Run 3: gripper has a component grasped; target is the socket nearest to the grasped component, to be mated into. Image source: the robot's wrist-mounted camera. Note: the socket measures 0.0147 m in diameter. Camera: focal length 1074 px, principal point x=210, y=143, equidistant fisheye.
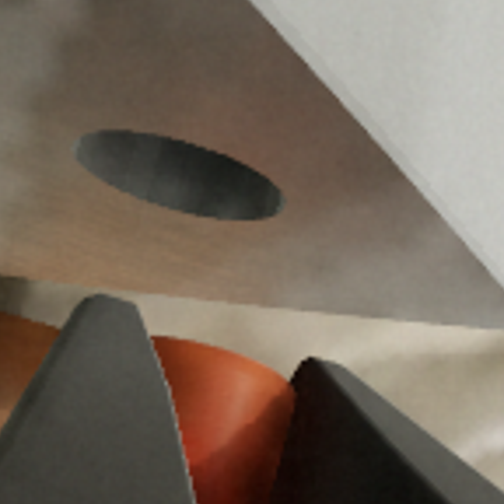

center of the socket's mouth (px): x=177, y=178
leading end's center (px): x=206, y=363
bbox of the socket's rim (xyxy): [71, 130, 285, 220]
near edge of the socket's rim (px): x=184, y=140
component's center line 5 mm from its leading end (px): x=187, y=435
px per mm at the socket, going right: 14.9
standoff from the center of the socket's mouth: 11 mm
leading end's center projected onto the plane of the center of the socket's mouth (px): x=247, y=207
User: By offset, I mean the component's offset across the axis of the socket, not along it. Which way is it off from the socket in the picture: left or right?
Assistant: Right
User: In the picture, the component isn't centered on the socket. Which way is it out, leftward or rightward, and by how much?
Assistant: Rightward, 5 mm
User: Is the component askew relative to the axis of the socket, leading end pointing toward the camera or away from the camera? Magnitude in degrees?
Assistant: away, 4 deg
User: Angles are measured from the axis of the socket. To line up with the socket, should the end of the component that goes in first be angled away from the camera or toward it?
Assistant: toward
